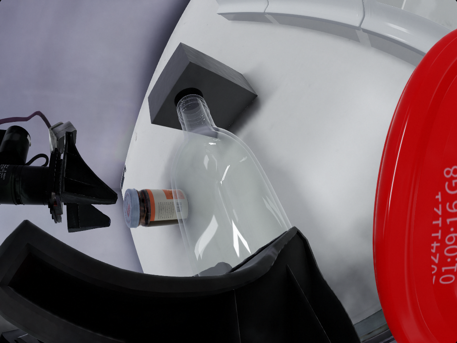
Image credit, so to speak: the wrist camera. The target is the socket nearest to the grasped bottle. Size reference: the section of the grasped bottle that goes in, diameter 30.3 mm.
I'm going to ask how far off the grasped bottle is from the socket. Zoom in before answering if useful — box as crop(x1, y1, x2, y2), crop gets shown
crop(130, 60, 270, 200)
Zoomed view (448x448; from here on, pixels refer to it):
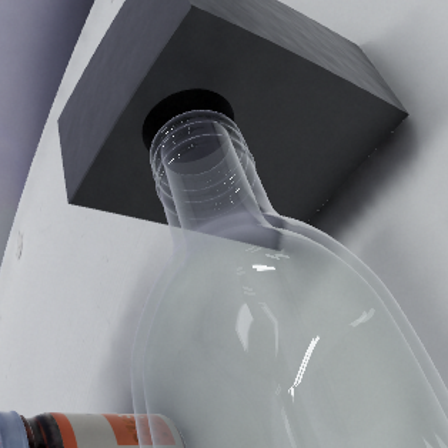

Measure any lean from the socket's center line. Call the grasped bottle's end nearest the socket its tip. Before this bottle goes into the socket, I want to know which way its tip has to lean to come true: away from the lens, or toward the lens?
Toward the lens

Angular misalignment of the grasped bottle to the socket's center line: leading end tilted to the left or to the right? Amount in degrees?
0°

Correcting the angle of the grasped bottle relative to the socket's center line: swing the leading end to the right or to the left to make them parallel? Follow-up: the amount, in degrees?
0°

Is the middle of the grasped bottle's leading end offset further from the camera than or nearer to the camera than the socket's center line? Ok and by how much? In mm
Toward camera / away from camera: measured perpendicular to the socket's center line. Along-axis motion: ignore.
Nearer, 0.2 mm

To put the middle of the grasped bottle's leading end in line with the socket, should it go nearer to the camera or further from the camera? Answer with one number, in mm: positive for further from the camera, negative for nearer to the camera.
0.2

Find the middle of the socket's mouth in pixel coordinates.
(188, 127)

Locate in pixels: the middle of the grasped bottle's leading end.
(195, 146)

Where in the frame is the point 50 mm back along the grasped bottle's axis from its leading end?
(233, 256)

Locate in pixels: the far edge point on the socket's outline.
(200, 159)

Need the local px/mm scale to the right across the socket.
3.1

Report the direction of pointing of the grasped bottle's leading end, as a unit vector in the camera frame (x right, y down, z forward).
[-0.33, -0.80, 0.51]

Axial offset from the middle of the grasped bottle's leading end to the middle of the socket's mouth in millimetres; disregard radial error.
10.3 mm

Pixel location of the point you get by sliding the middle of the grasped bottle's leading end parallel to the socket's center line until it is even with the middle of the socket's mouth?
(188, 127)

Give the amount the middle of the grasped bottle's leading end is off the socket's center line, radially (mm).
0.2 mm
